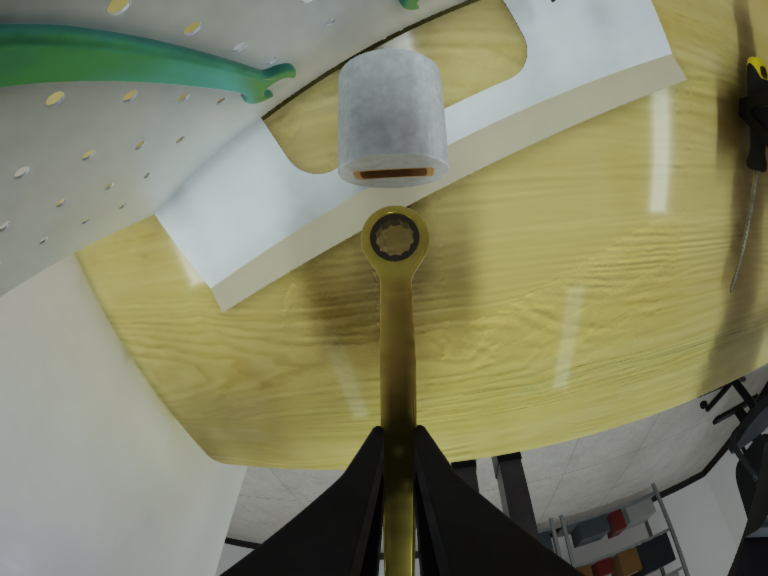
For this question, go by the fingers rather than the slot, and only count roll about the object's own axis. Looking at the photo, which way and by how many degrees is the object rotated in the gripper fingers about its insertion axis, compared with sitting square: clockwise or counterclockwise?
counterclockwise, 3°

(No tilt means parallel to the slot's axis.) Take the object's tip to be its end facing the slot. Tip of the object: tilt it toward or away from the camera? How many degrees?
Toward, 8°

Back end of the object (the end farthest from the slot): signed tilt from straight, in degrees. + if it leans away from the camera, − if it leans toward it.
-8°

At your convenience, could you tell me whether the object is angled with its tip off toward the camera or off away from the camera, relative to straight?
Away
